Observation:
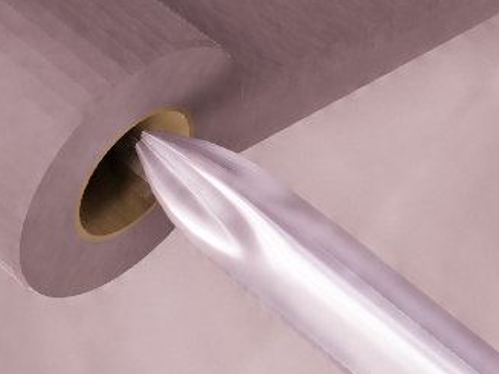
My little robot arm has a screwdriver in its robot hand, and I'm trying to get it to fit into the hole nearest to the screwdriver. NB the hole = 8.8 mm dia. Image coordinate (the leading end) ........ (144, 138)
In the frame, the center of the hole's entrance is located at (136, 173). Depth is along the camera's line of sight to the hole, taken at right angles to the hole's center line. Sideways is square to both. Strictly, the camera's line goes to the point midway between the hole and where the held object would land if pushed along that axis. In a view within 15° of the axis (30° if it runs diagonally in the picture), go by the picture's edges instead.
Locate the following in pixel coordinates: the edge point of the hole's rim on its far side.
(163, 194)

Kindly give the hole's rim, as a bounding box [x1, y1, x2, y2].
[79, 111, 189, 235]

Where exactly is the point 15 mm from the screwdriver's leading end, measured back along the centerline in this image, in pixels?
(330, 289)

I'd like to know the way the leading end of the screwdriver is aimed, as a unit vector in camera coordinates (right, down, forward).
[-0.76, -0.53, 0.37]

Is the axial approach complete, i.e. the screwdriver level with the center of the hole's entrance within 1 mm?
yes

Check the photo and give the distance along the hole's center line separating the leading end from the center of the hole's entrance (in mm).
0.2

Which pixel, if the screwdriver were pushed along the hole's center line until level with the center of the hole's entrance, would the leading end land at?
(142, 136)

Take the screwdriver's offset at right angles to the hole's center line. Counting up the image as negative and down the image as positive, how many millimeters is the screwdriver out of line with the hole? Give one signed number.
-1.9 mm

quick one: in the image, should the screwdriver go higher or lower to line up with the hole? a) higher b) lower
b

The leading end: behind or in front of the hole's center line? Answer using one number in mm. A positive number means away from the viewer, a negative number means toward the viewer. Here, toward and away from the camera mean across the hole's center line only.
-2.3

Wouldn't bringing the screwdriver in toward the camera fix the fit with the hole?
No

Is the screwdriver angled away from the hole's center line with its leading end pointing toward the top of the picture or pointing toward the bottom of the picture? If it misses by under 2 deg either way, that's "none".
none
